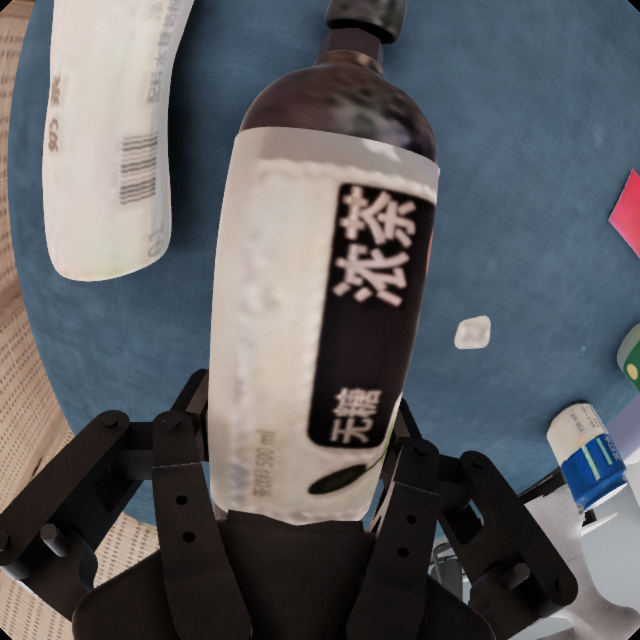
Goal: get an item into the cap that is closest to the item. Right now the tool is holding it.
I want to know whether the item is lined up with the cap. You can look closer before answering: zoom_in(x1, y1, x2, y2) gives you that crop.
zoom_in(240, 0, 520, 280)
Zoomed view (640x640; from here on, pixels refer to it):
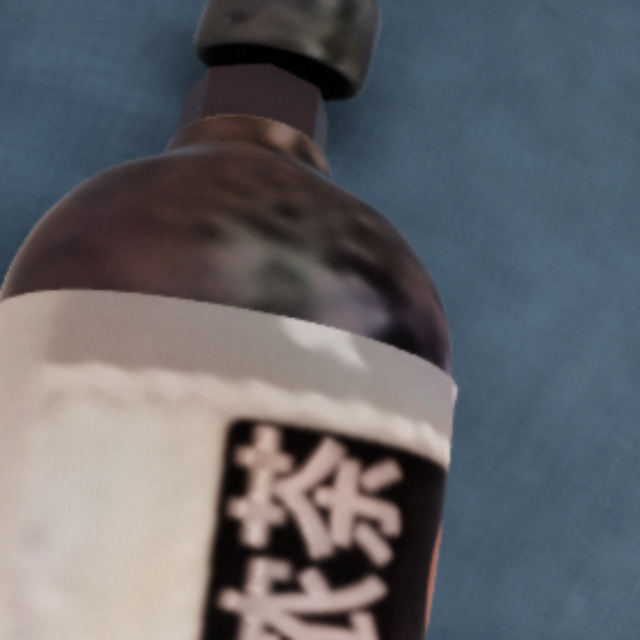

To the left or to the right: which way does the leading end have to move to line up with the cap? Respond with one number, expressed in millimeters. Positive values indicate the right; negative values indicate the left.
1.5

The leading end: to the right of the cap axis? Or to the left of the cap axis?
left

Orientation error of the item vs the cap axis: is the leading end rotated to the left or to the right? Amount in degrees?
left, 5°

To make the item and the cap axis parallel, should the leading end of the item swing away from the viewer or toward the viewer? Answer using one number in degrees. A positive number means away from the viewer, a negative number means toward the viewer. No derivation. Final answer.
-24

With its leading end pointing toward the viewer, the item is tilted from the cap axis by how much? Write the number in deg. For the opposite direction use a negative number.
-24

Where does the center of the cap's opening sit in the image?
(277, 71)

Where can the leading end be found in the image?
(257, 105)

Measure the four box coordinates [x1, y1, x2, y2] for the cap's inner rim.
[203, 42, 352, 99]

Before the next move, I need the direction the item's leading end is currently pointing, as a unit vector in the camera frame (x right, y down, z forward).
[0.14, -0.97, -0.20]

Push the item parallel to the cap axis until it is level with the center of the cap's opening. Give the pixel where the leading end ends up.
(267, 69)
